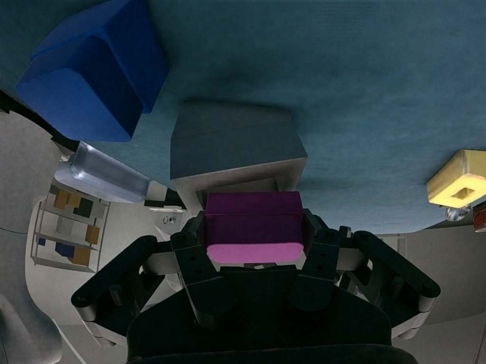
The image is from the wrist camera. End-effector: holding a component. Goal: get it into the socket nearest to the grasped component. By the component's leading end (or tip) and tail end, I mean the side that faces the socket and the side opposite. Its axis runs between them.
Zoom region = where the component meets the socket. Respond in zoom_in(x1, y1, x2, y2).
zoom_in(140, 70, 340, 270)
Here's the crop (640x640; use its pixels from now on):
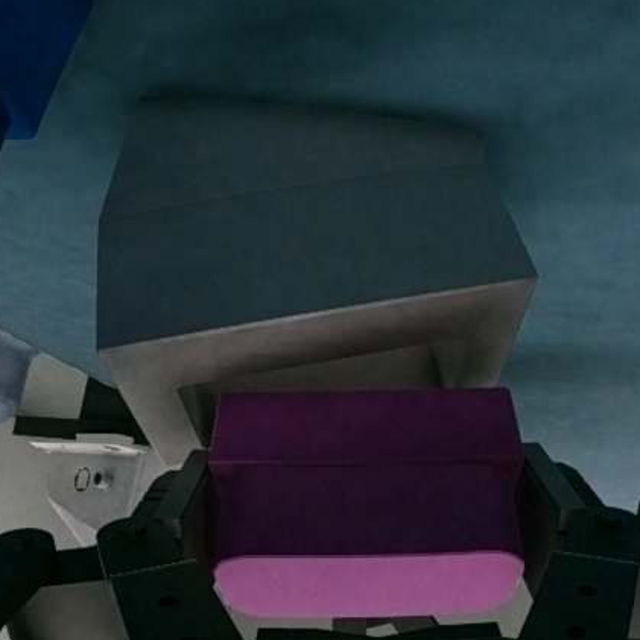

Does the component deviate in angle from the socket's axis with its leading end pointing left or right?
right

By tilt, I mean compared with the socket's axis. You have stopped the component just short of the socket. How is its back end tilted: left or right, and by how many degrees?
Left, 9.5°

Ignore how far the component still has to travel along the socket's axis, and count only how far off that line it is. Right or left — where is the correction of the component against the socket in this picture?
Left

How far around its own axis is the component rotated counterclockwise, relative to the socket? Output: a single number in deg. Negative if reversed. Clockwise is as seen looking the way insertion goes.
0.0

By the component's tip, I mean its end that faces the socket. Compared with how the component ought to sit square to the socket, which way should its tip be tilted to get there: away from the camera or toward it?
Toward it

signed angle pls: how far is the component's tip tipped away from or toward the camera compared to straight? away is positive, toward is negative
+15.3°

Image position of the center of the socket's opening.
[326, 397]

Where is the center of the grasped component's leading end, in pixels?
[365, 435]

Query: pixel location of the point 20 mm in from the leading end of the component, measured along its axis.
[367, 509]

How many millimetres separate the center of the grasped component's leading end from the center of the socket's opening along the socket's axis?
10.4 mm

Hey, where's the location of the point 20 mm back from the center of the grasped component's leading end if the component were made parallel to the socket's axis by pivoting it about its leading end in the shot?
[384, 516]

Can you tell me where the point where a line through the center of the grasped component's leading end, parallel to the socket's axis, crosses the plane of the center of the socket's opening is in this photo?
[355, 395]
